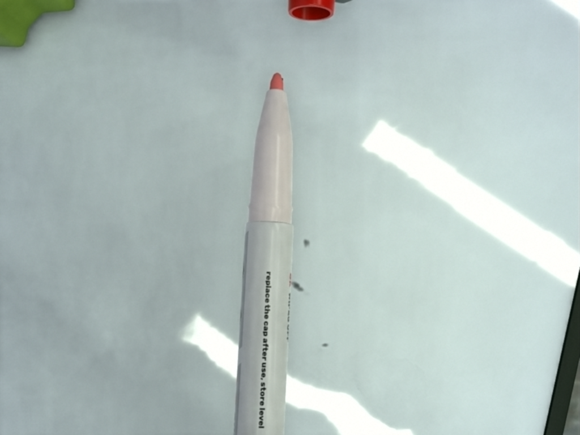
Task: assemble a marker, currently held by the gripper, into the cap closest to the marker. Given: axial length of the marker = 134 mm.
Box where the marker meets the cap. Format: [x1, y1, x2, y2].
[190, 0, 470, 280]
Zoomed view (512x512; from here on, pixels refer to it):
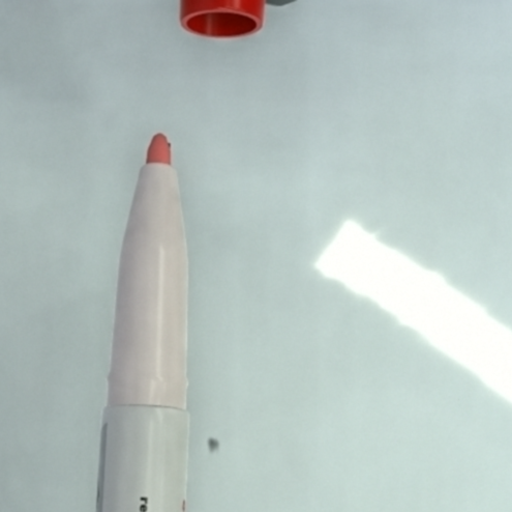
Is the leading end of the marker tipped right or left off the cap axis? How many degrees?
1° right
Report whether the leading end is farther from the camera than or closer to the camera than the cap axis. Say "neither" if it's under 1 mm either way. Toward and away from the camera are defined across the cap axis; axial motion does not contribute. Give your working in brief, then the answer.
Leading end at (160, 134), cap at (221, 24)
Gap along the axis ≈ 15.3 mm
Pushed straight in, it lands at (164, 3)
Its miss has a component of 19.1 px closer to the camera
Scale that way ≈ 2.92 px/mm
Offset = 19.1 / 2.92 = 6.5 mm
Answer: Closer
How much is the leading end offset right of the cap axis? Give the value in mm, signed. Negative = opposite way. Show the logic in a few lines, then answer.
Leading end at (160, 134), cap at (221, 24)
Gap along the axis ≈ 15.3 mm
Pushed straight in, it lands at (164, 3)
Its miss has a component of 57.8 px left
Scale that way ≈ 8.26 px/mm
Offset = 57.8 / 8.26 = 7.0 mm
Answer: -7.0
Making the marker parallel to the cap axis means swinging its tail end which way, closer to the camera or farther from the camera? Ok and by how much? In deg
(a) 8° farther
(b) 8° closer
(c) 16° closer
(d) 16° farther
a
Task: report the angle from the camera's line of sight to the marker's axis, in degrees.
69
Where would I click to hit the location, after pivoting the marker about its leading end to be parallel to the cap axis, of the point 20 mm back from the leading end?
(155, 304)
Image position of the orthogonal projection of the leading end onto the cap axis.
(217, 148)
